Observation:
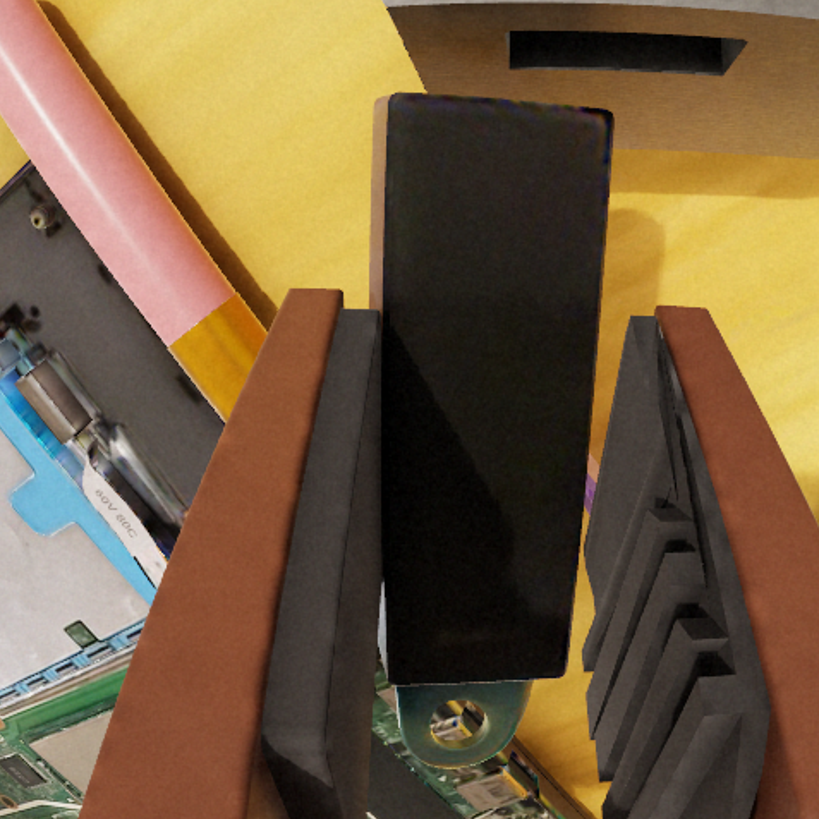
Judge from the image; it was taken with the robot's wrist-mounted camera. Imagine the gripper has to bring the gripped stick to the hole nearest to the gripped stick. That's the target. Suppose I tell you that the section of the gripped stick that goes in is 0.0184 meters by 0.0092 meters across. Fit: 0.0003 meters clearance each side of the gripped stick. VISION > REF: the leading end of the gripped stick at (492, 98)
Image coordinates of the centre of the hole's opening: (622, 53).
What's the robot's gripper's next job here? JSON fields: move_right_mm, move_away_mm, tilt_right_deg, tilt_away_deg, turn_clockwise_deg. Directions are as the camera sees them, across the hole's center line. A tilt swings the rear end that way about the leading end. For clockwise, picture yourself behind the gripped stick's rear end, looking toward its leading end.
{"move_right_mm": 10.6, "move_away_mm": 0.8, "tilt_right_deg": 4, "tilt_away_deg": -14, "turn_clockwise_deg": -19}

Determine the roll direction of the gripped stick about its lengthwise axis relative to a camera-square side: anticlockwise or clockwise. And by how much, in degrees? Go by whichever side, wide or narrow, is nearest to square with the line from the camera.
clockwise, 15°

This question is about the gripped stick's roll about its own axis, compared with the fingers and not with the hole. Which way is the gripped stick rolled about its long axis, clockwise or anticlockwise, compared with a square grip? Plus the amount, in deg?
clockwise, 13°
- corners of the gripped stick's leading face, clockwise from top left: (373, 95), (389, 91), (618, 107), (576, 107)
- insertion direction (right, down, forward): [0.00, -0.99, -0.12]
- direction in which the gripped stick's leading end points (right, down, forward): [0.07, -0.93, -0.35]
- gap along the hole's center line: 4.3 mm
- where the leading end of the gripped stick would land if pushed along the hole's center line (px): (492, 49)
